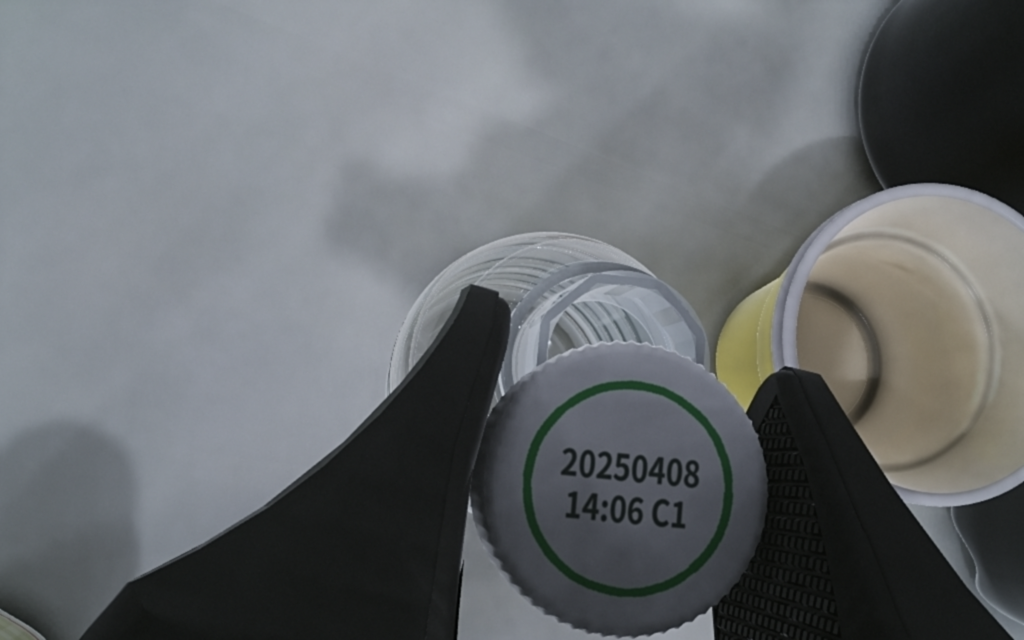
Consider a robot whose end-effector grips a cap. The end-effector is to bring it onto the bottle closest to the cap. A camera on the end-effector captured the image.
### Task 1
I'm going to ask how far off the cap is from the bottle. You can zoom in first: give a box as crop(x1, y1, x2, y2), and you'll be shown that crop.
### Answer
crop(210, 20, 830, 640)
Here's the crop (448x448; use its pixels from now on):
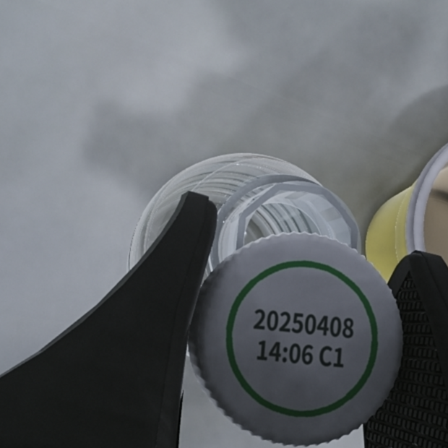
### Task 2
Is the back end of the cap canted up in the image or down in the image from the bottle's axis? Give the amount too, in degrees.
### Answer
Up, 2 deg
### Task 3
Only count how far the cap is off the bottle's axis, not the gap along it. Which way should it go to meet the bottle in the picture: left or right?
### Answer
Right
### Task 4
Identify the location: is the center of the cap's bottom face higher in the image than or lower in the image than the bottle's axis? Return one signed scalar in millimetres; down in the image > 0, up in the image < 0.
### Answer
+15.9
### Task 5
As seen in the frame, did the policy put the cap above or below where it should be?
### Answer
Below
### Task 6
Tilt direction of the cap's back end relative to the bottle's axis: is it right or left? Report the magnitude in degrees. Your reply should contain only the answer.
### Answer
Left, 1 deg
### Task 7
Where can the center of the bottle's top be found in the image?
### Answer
(298, 245)
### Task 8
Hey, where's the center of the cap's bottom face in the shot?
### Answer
(284, 335)
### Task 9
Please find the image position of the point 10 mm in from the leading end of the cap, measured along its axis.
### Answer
(296, 337)
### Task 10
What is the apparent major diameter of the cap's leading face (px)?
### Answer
197 px
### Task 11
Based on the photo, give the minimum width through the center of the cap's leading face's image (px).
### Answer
191 px
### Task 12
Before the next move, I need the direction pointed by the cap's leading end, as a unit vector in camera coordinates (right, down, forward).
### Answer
[-0.11, 0.12, 0.99]
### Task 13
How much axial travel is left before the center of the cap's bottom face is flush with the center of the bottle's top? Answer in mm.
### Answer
Hard to tell when looking along the axis: about 12 to 29 mm. A side view would settle it.
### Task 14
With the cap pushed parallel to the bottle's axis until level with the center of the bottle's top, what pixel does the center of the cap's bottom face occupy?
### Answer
(256, 328)
